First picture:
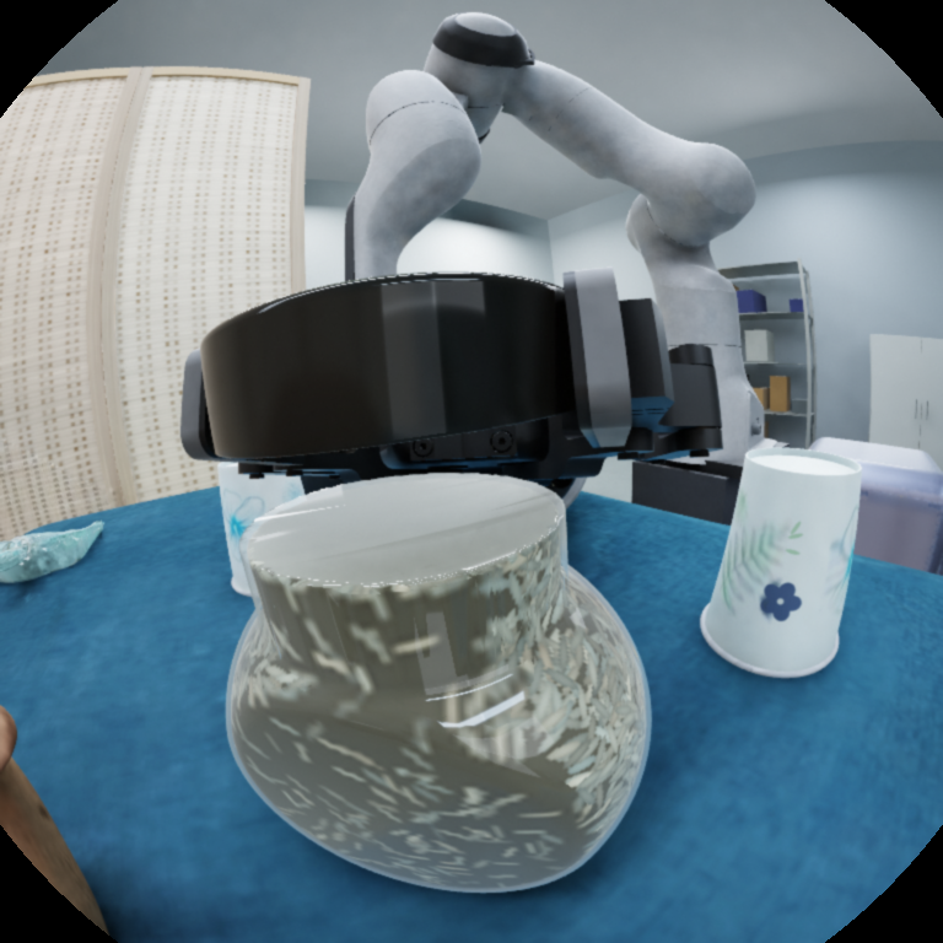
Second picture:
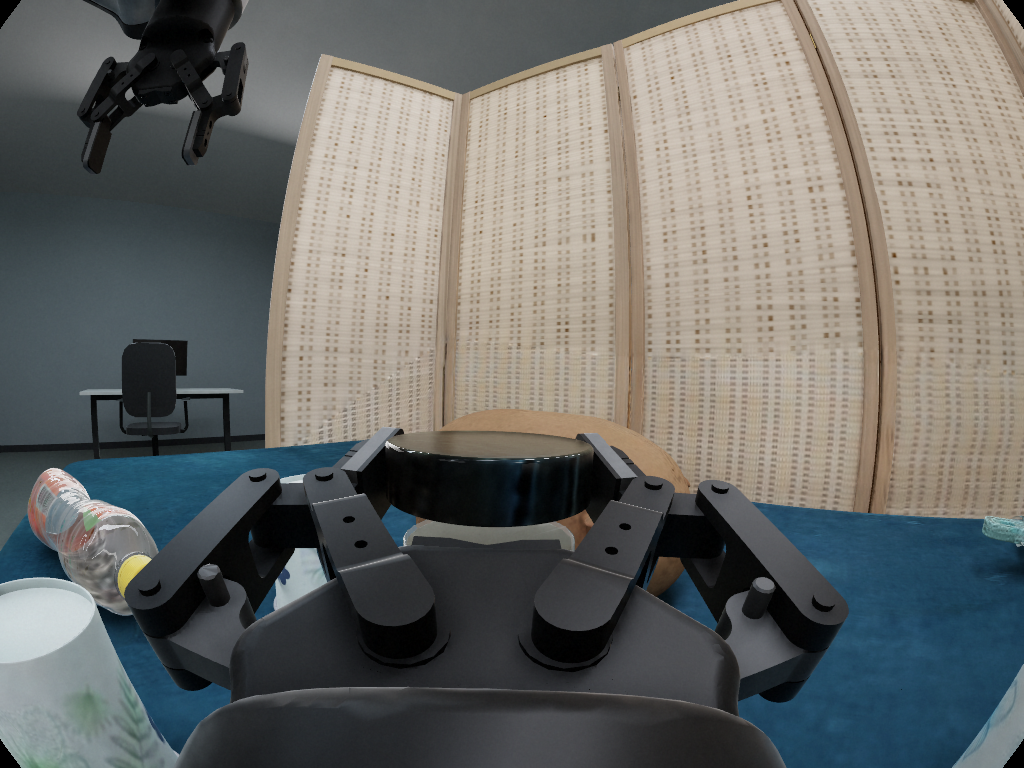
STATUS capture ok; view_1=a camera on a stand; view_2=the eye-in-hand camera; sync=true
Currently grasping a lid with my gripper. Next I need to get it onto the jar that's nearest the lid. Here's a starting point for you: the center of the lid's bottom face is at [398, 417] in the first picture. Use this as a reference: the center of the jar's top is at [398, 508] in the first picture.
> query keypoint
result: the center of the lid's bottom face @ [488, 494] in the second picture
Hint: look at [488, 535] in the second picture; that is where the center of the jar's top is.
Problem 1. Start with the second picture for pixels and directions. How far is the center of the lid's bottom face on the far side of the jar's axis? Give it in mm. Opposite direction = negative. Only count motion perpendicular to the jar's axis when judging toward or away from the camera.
-4
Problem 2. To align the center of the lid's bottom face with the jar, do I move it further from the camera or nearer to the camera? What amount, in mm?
Further, 4 mm
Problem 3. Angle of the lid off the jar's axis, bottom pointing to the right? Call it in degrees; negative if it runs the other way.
-1.2
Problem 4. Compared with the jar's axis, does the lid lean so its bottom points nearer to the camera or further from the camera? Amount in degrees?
Nearer, 1.0 degrees
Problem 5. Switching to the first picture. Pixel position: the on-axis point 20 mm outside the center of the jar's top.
[385, 394]
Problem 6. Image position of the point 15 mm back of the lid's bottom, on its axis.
[388, 334]
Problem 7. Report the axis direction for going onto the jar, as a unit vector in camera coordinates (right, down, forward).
[0.08, 0.97, 0.22]
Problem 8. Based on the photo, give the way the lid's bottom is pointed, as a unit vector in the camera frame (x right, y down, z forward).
[0.10, 0.97, 0.23]
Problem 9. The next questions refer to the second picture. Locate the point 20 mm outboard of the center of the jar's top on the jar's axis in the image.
[488, 478]
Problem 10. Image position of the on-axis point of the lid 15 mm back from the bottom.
[489, 448]
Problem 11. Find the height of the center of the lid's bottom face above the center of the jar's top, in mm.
16 mm
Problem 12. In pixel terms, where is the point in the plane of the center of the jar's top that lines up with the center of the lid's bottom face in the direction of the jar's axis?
[488, 540]
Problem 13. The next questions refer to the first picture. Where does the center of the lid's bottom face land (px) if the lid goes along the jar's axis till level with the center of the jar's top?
[408, 500]
